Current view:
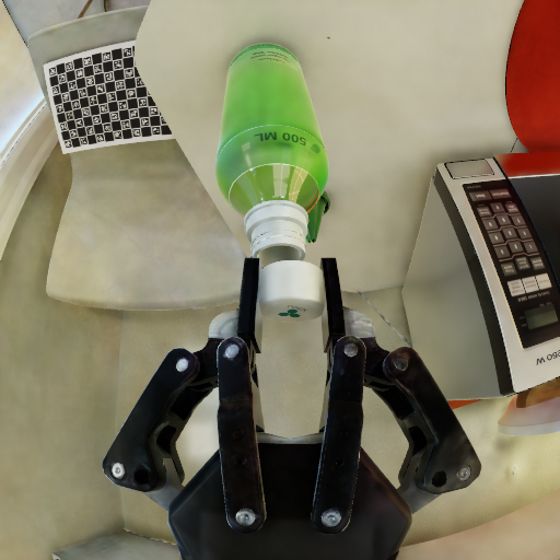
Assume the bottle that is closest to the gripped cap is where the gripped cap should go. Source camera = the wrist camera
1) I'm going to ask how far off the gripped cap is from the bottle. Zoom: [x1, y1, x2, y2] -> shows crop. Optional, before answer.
[230, 200, 370, 340]
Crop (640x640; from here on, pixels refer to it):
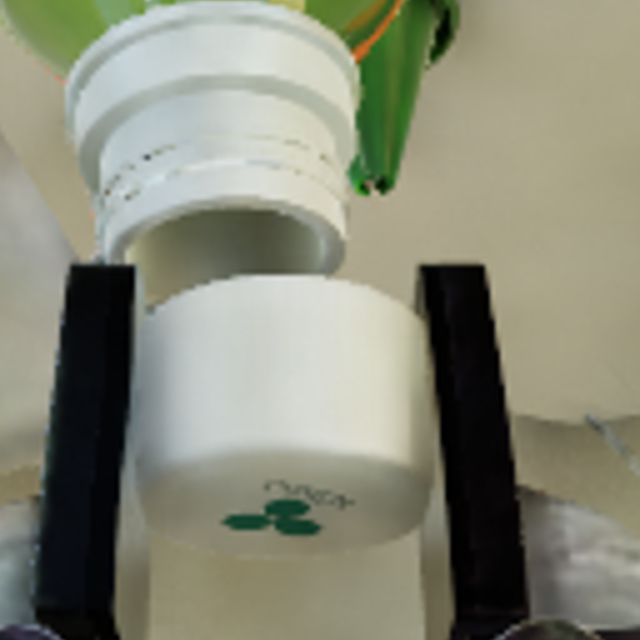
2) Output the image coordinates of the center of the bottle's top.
(225, 262)
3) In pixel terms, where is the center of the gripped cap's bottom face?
(283, 348)
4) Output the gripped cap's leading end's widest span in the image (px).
302 px
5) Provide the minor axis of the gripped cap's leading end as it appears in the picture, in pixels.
146 px
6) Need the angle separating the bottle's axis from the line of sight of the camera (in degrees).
60.3°
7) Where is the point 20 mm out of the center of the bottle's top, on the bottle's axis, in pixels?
(240, 443)
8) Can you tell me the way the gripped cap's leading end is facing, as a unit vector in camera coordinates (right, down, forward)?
[0.02, -0.88, 0.47]
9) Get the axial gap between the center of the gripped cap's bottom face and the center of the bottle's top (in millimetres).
10.1 mm
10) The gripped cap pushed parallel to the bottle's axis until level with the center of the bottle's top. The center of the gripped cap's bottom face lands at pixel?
(274, 259)
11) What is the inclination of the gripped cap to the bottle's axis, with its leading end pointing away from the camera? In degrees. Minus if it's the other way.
3.0
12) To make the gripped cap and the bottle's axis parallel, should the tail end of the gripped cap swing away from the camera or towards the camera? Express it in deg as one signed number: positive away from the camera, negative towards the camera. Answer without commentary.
3.0
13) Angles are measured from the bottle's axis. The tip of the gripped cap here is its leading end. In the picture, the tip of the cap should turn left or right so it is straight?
left
